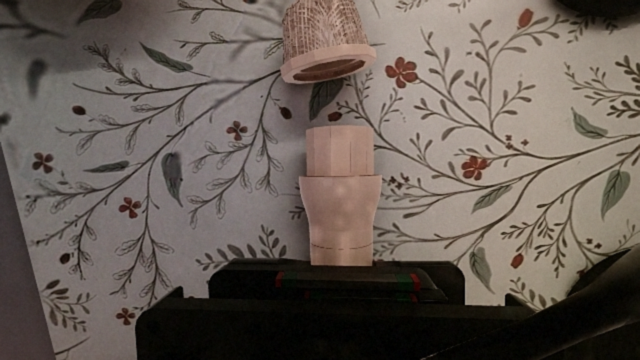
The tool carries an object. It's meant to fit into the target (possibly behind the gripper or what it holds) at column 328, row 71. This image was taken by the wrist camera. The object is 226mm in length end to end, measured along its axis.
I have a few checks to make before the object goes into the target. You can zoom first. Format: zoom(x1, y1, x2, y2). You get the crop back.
zoom(170, 50, 470, 350)
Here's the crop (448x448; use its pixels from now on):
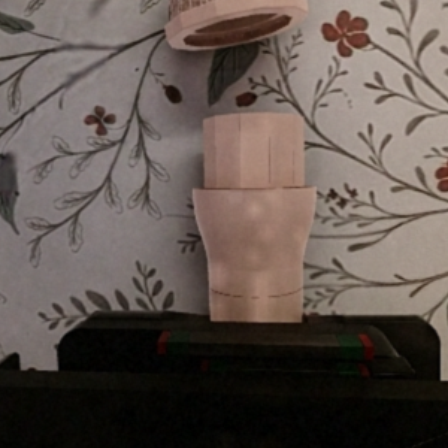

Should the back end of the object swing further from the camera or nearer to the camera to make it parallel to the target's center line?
Further

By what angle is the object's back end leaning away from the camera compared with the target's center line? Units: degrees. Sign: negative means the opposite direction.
-7

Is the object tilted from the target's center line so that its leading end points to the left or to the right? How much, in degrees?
9 deg right

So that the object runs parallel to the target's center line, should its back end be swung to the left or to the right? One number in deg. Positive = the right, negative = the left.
+9

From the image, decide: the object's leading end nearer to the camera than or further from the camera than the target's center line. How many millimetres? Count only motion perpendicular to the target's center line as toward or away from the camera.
Can't tell exactly from this view: somewhere between 9.0 mm nearer and 1.0 mm further. I'd look again from closer, or from another side.
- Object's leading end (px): [252, 119]
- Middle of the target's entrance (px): [237, 31]
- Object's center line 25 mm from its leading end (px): [253, 187]
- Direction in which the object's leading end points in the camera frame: [-0.02, -1.00, -0.04]
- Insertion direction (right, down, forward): [-0.18, -0.97, -0.14]
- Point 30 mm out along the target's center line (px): [251, 114]
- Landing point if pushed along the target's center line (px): [237, 30]
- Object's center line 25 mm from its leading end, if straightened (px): [264, 186]
